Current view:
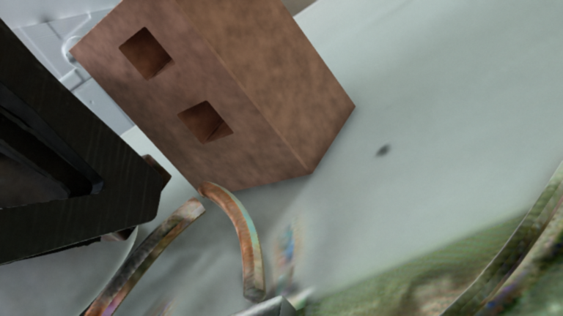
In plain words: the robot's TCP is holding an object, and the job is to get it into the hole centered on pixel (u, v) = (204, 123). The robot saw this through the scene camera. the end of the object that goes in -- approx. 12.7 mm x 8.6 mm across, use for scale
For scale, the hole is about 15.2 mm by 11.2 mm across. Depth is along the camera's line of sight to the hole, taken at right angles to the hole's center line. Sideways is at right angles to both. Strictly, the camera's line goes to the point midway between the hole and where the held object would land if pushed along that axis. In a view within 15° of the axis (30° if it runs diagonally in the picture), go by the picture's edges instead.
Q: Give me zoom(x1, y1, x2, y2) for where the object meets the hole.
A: zoom(110, 50, 280, 220)
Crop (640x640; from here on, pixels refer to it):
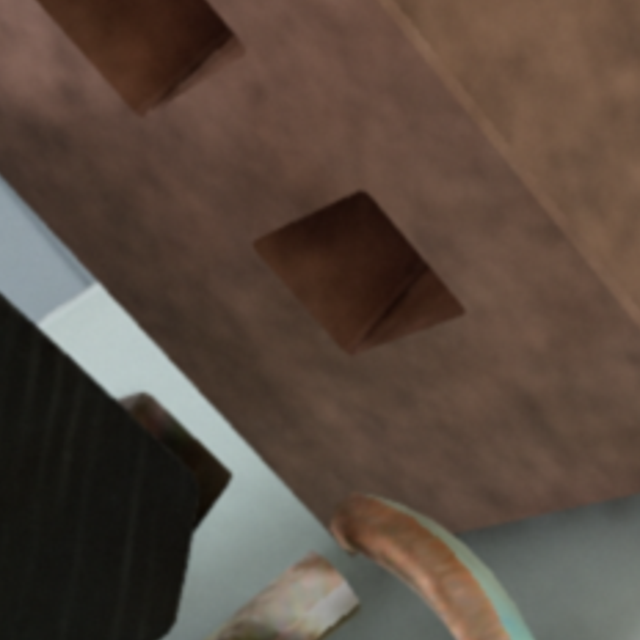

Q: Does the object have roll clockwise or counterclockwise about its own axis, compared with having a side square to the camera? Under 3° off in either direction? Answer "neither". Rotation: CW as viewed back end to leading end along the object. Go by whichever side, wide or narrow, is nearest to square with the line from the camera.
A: Clockwise

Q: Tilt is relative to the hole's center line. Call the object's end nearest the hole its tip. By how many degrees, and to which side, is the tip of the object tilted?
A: 4° to the left

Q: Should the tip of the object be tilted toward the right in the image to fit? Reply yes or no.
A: yes

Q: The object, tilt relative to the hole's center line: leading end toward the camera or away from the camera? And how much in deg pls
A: 1° toward

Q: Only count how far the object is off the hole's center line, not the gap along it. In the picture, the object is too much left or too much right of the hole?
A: Too much left

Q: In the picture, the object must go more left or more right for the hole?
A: More right

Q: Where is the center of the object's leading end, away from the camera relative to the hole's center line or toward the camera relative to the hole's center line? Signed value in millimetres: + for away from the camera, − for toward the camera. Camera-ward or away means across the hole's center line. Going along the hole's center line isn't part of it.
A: 8

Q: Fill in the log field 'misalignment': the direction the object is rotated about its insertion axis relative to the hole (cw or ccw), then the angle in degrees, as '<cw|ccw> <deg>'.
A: cw 3

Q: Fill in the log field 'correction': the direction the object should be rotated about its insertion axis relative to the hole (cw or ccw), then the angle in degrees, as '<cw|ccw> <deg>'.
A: ccw 3
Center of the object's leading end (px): [149, 442]
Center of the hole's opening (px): [355, 277]
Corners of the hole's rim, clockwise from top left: [248, 242], [364, 188], [468, 313], [348, 356]
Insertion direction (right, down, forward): [0.47, -0.66, 0.58]
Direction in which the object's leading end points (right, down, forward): [0.43, -0.72, 0.55]
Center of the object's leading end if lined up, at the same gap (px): [215, 432]
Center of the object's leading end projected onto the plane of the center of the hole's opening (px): [288, 293]
